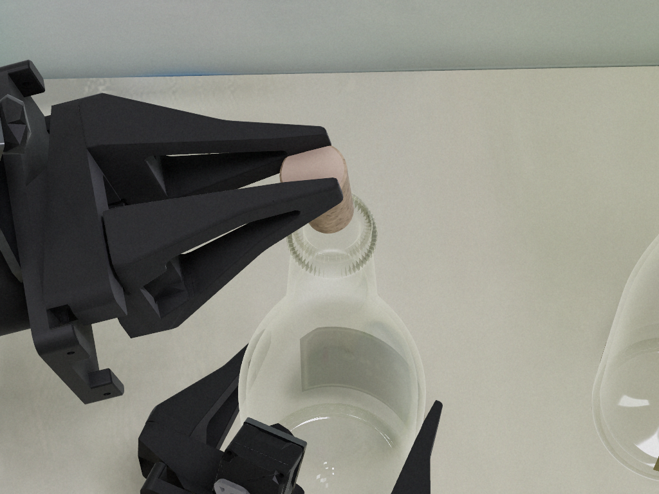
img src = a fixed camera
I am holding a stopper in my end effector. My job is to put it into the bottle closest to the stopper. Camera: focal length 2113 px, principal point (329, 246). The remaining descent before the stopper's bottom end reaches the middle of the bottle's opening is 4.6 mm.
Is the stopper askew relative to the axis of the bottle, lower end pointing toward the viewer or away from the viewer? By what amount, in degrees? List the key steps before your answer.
Lower end at (330, 212)
30 mm back along its center line: (314, 176)
If it were straight, that would be at (330, 173)
The difference has a component of 2.1 px toward the viewer
At about 2.69 px/mm, that's 2.1 / 2.69 = 0.8 mm
Its top leans asin(0.8 / 30) = 2° that way, so its lower end points away from the viewer
So: away, 2°
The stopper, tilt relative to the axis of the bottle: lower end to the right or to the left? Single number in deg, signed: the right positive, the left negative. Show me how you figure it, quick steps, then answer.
Lower end at (330, 212)
30 mm back along its center line: (314, 176)
If it were straight, that would be at (330, 173)
The difference has a component of 15.8 px to the left
At about 3.01 px/mm, that's 15.8 / 3.01 = 5.2 mm
Its top leans asin(5.2 / 30) = 10° that way, so its lower end points to the right
So: +10
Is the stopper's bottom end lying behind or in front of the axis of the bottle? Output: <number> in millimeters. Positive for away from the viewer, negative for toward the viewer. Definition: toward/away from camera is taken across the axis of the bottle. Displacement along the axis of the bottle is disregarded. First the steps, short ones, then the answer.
Lower end at (330, 212), bottle at (331, 221)
Gap along the axis ≈ 4.6 mm
Pushed straight in, it lands at (330, 217)
Its miss has a component of 4.0 px away from the viewer
Scale that way ≈ 2.6 px/mm
Offset = 4.0 / 2.6 = 1.5 mm
So: +1.5
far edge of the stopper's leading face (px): (330, 190)
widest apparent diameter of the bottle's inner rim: 64 px
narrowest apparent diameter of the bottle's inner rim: 57 px
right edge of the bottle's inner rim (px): (363, 222)
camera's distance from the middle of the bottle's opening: 73.2 cm
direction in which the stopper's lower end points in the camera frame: [0.18, 0.39, 0.91]
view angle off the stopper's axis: 26°
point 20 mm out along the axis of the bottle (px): (331, 196)
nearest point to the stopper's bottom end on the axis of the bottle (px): (331, 216)
